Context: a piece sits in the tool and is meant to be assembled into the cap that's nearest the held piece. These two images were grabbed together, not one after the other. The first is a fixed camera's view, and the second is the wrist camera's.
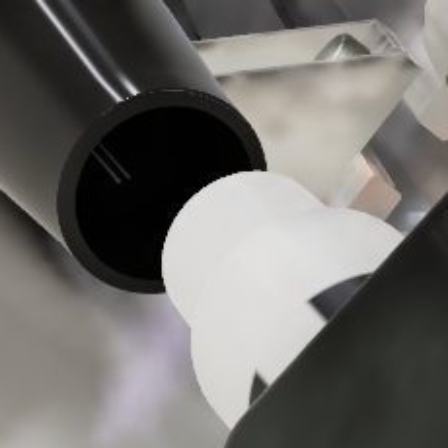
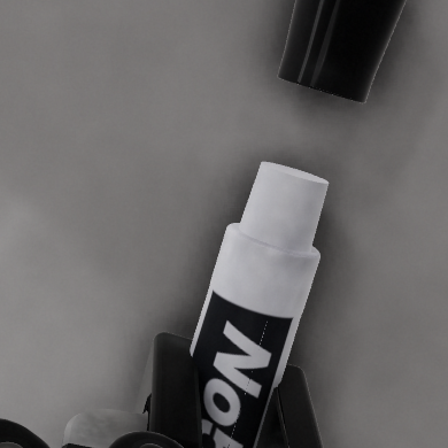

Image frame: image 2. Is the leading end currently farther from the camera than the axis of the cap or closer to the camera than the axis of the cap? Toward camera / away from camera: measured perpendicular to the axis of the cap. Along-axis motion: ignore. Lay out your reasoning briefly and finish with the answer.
Image 2: leading end at (295, 172), cap at (320, 90)
Image 1: leading end at (246, 253), cap at (164, 194)
Let g be the gap along the axis, d the offset away from image 2's camera, and s the offset to the right in image 2
s ≈ 0.0 mm
In image 2 it looks 14.5 mm out along the axis: 1.0 g = 14.5
In image 1 it looks 1.5 mm across the axis (right is positive): -0.91 d + 0.4 s = 1.5
Solving: g = 14.5 mm, d = -1.6 mm
So: closer
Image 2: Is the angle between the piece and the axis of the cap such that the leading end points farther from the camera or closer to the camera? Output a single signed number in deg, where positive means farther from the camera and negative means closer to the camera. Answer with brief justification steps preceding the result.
Leading end at (295, 172)
30 mm back along its center line: (244, 334)
If it were straight, that would be at (244, 333)
The difference has a component of 0.3 px closer to the camera
At about 1.77 px/mm, that's 0.3 / 1.77 = 0.2 mm
Its back end leans asin(0.2 / 30) = 0° that way
So: 0
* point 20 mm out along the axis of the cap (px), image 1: (262, 306)
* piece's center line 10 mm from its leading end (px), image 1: (298, 311)
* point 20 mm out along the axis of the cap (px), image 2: (285, 201)
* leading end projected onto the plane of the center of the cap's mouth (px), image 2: (320, 91)
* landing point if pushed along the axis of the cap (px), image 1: (175, 174)
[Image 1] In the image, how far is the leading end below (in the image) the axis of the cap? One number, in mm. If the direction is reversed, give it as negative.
-1.3
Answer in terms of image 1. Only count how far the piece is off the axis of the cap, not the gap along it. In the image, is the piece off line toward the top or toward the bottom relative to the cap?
Toward the top
